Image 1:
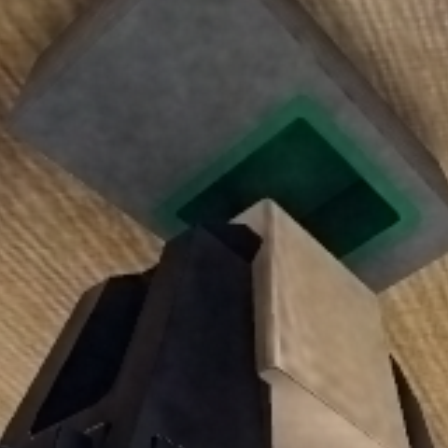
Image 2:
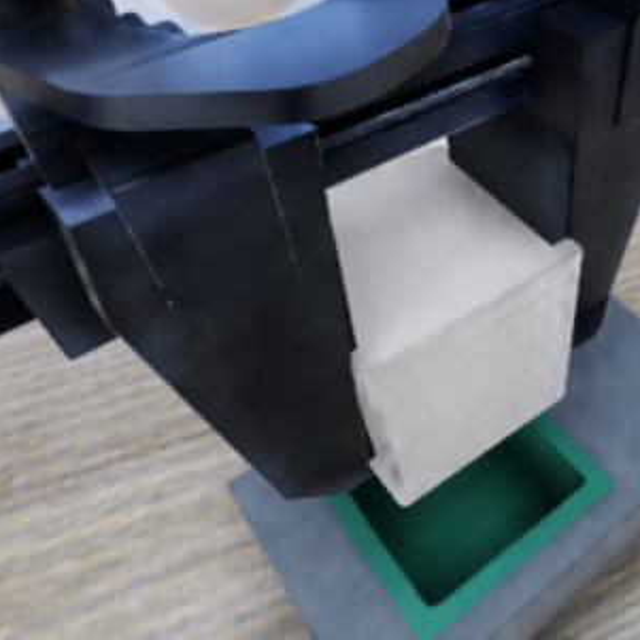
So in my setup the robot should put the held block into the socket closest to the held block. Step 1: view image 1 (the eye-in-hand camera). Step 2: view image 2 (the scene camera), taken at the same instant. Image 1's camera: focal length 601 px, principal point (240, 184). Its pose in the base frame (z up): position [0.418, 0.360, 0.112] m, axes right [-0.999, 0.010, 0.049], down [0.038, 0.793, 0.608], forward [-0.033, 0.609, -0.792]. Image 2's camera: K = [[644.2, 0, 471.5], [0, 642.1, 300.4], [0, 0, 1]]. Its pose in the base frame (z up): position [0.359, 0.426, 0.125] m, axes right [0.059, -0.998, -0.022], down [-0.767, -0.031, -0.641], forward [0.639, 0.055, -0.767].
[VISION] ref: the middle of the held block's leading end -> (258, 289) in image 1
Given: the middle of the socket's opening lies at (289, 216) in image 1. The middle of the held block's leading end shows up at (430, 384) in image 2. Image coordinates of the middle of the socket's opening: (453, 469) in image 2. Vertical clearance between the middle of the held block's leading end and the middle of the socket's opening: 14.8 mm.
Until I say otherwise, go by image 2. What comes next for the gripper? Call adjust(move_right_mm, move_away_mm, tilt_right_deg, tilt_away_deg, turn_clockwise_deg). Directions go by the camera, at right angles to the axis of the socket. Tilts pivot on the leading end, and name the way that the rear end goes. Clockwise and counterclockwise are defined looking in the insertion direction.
adjust(2.1, -7.5, 0, -4, 0)

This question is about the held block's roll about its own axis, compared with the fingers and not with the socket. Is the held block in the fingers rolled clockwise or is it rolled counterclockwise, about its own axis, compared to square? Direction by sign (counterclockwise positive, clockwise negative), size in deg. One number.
-1

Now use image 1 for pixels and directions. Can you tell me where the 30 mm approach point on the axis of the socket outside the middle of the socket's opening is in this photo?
(313, 347)

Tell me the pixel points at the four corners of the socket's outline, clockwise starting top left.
(172, 213), (300, 115), (403, 218), (281, 295)

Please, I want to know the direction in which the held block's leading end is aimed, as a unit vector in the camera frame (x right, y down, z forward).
[0.01, -0.61, 0.79]

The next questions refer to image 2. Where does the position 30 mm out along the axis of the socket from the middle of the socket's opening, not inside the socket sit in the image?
(443, 367)

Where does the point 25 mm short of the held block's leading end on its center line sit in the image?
(416, 267)

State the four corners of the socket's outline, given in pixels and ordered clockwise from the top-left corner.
(323, 458), (472, 360), (588, 481), (429, 612)

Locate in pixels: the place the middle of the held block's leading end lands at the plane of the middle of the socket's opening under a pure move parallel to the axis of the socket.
(436, 431)

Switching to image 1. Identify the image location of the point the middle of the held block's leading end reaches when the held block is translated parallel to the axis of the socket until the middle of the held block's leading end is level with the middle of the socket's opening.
(253, 231)
